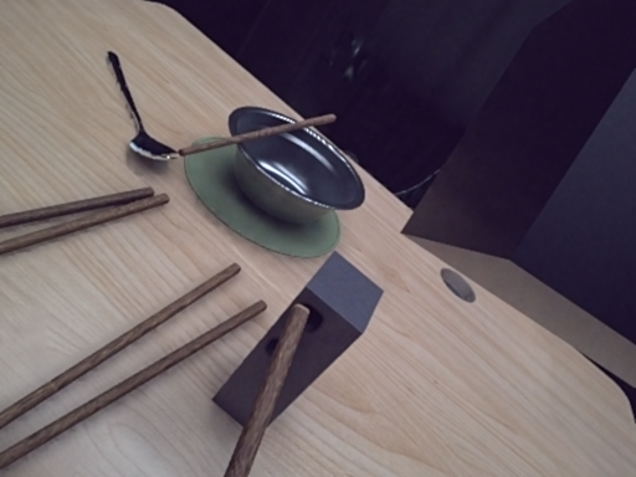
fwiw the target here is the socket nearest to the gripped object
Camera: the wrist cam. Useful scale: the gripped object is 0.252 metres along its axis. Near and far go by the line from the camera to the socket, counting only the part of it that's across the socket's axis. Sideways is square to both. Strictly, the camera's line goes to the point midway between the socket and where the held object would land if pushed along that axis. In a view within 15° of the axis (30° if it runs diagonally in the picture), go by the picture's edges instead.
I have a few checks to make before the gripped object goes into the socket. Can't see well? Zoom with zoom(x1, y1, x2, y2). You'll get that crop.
zoom(230, 240, 360, 370)
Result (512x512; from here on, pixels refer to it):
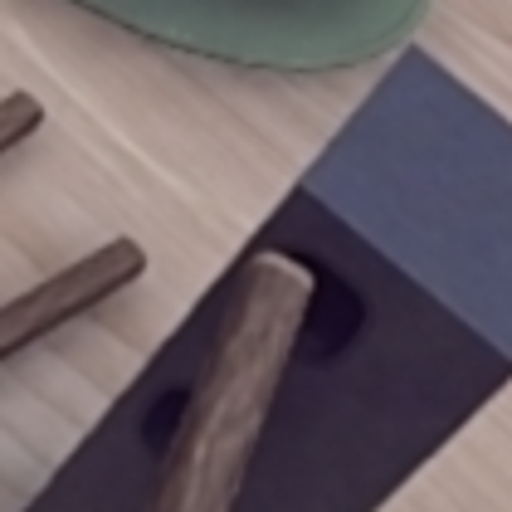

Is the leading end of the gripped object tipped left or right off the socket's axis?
Left

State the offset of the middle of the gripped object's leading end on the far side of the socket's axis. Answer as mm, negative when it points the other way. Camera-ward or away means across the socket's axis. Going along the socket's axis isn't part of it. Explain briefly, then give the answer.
Leading end at [277, 277], socket at [308, 306]
Gap along the axis ≈ 5.8 mm
Pushed straight in, it lands at [297, 251]
Its miss has a component of 37.9 px towards the camera
Scale that way ≈ 7.1 px/mm
Offset = 37.9 / 7.1 = 5.3 mm
Answer: -5.3

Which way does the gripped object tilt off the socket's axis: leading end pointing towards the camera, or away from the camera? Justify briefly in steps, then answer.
Leading end at [277, 277]
30 mm back along its center line: [190, 496]
If it were straight, that would be at [153, 439]
The difference has a component of 29.8 px away from the camera
At about 7.71 px/mm, that's 29.8 / 7.71 = 3.9 mm
Its tail end leans asin(3.9 / 30) = 7° that way, so its leading end points towards the camera
Answer: Towards
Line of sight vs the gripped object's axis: 47 deg
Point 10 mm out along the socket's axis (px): [273, 354]
